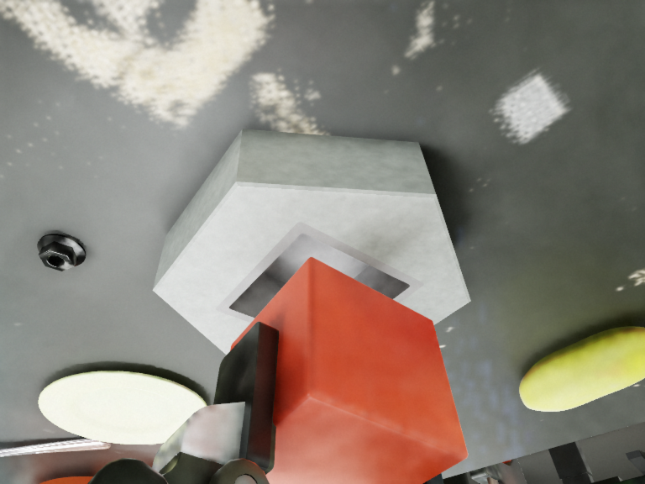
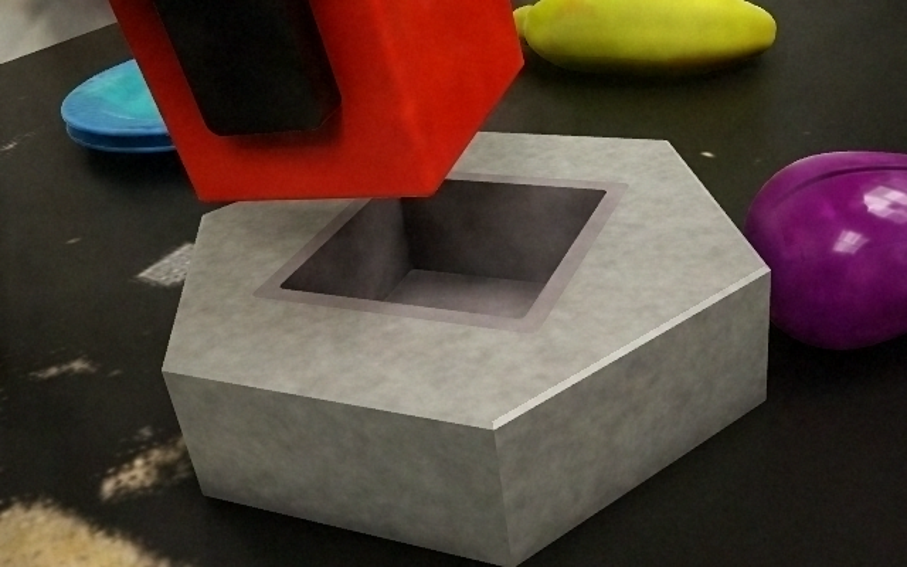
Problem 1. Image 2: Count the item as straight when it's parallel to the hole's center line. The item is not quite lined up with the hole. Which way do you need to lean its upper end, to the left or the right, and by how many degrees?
To the right, 7.6°
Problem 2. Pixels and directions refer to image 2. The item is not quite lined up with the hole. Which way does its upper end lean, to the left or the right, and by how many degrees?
To the left, 7.6°
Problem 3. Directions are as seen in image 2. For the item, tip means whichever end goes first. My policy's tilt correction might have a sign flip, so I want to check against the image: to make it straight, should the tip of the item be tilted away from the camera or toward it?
The tip should be tilted toward the camera.
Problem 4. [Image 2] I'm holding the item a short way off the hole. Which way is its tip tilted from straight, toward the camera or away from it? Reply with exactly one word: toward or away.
away
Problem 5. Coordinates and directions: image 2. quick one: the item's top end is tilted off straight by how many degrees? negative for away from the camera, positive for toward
+3.1°
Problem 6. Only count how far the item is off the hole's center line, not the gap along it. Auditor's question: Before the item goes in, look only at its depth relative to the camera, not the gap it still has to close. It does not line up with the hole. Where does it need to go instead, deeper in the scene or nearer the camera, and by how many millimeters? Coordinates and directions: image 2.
Nearer the camera, 1.3 mm
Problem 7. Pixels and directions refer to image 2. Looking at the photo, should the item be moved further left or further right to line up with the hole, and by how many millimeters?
Further right, 11.8 mm
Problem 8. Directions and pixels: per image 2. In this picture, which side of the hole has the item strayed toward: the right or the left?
It has strayed toward the left.
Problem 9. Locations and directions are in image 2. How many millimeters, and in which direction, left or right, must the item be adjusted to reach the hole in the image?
11.8 mm, right
